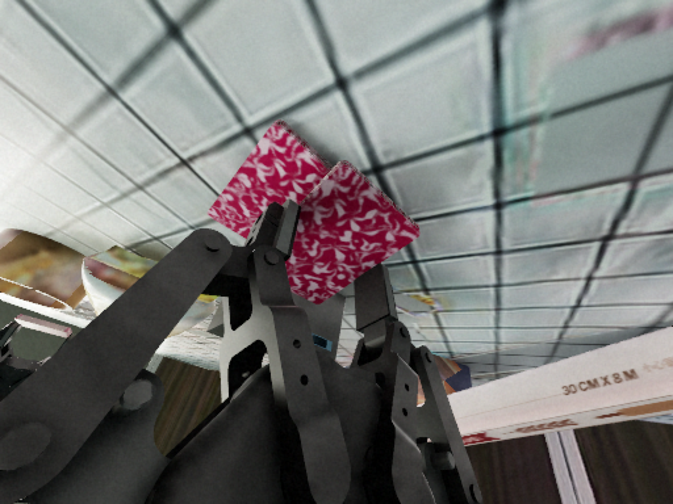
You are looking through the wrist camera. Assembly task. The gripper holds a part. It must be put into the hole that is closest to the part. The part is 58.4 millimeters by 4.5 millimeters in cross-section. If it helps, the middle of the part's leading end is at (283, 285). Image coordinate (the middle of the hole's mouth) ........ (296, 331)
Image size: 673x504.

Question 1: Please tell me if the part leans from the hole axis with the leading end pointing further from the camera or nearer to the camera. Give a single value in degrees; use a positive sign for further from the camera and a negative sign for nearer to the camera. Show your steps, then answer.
Leading end at (283, 285)
50 mm back along its center line: (333, 243)
If it were straight, that would be at (331, 260)
The difference has a component of 9.8 px further from the camera
At about 1.29 px/mm, that's 9.8 / 1.29 = 7.6 mm
Its tail end leans asin(7.6 / 50) = 9° that way, so its leading end points nearer to the camera
Final answer: -9
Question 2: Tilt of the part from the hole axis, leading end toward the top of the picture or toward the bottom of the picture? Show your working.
Leading end at (283, 285)
50 mm back along its center line: (333, 243)
If it were straight, that would be at (331, 260)
The difference has a component of 16.6 px toward the top of the picture
At about 1.82 px/mm, that's 16.6 / 1.82 = 9.1 mm
Its tail end leans asin(9.1 / 50) = 10° that way, so its leading end points toward the bottom of the picture
Final answer: Down
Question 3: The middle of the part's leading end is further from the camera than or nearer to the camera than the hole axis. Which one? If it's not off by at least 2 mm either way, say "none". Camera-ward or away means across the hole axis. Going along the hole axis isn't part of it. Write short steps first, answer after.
Leading end at (283, 285), hole at (296, 331)
Gap along the axis ≈ 22.5 mm
Pushed straight in, it lands at (268, 293)
Its miss has a component of 14.6 px nearer to the camera
Scale that way ≈ 1.22 px/mm
Offset = 14.6 / 1.22 = 12.0 mm
Final answer: Nearer
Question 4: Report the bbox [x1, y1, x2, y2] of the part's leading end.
[244, 263, 317, 305]
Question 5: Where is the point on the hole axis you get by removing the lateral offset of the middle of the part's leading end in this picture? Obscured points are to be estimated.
(314, 326)
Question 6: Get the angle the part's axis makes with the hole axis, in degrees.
14 degrees
